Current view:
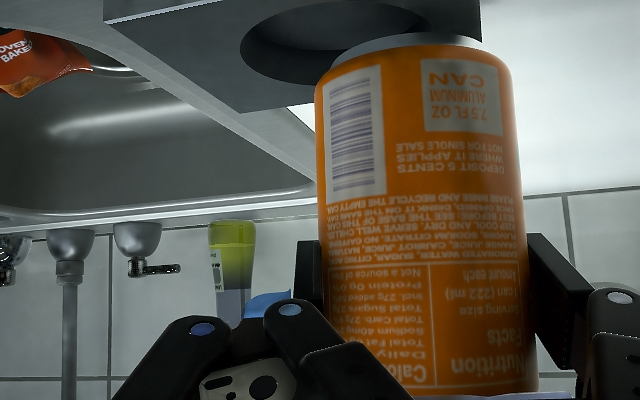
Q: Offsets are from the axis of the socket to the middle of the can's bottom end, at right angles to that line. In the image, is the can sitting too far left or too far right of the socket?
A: Right

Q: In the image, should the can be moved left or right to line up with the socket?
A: Left

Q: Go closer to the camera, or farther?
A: Closer.

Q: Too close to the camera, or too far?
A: Too far.
